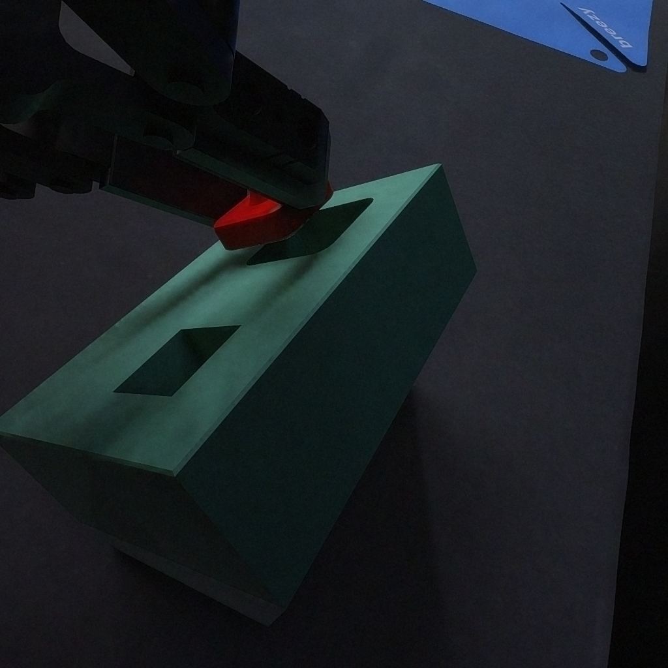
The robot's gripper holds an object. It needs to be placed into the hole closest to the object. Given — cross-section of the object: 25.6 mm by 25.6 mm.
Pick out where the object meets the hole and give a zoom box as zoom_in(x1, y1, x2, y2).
zoom_in(150, 60, 440, 350)
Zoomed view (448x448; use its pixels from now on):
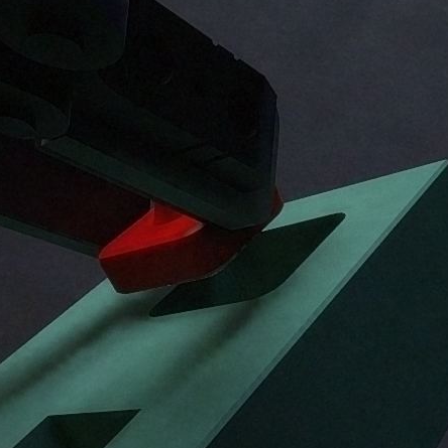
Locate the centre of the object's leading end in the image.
(202, 251)
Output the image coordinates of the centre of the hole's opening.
(246, 264)
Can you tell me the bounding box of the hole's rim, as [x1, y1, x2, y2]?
[138, 208, 354, 320]
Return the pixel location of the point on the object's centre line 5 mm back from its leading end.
(188, 225)
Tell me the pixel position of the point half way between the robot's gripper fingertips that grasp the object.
(162, 174)
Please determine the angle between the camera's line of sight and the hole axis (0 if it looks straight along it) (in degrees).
73.9 degrees
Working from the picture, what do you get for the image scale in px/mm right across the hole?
5.8
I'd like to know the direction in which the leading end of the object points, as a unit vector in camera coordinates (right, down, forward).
[0.41, 0.78, 0.47]
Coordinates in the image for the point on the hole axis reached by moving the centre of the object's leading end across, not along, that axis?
(235, 240)
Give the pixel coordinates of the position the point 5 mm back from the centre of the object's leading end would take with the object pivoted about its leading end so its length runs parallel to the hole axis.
(188, 225)
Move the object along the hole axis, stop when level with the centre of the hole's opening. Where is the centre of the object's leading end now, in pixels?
(214, 274)
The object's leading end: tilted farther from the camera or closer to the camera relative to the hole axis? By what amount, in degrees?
Farther, 0.9 degrees
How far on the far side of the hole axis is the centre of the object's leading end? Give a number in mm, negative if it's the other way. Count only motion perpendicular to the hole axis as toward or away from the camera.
+4
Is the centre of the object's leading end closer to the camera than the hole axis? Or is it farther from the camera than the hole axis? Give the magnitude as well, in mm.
Farther, 4 mm
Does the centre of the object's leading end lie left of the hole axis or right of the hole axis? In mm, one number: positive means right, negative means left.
-6
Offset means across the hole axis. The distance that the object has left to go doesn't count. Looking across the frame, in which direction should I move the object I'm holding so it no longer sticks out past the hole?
To the right.
